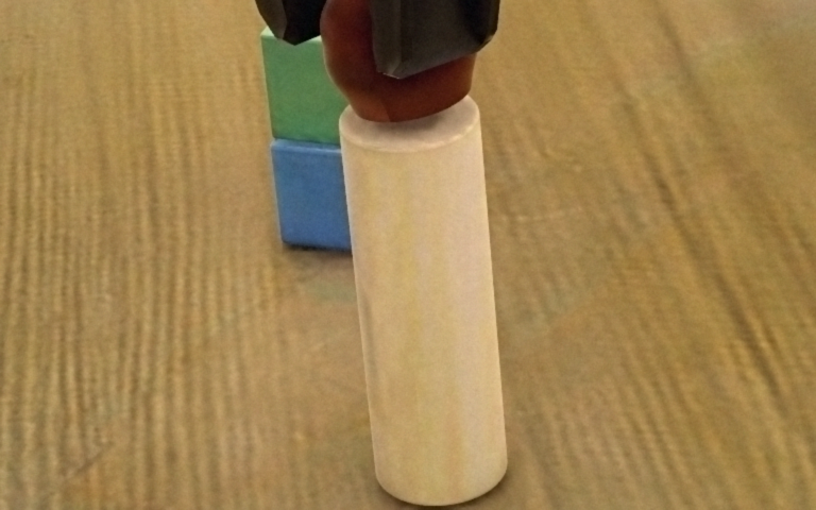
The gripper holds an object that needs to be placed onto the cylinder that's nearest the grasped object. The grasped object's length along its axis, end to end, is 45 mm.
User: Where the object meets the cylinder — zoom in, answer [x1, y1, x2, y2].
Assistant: [280, 0, 590, 310]
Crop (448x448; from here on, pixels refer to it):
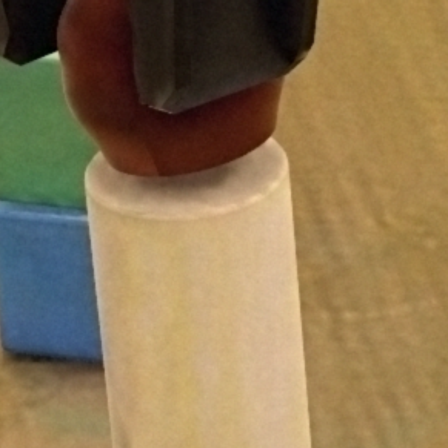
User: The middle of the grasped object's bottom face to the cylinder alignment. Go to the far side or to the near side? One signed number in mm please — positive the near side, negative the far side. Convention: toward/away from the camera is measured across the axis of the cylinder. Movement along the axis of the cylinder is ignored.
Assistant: 1
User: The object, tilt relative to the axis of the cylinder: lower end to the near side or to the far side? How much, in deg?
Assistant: 4° to the near side
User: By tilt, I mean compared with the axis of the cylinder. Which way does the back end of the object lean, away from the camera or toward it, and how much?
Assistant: Away from the camera, 4 degrees.
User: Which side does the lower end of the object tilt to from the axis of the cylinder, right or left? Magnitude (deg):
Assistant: 7° right
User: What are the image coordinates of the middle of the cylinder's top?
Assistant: (185, 164)
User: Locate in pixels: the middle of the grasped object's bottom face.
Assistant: (190, 137)
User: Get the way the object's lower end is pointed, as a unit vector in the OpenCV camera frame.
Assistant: [0.21, 0.88, 0.43]
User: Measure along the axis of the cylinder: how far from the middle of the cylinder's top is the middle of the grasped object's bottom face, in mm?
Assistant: 4 mm
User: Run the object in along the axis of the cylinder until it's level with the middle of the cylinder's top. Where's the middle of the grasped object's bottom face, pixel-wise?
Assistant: (192, 159)
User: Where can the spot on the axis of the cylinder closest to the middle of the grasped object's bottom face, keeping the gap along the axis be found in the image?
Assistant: (183, 142)
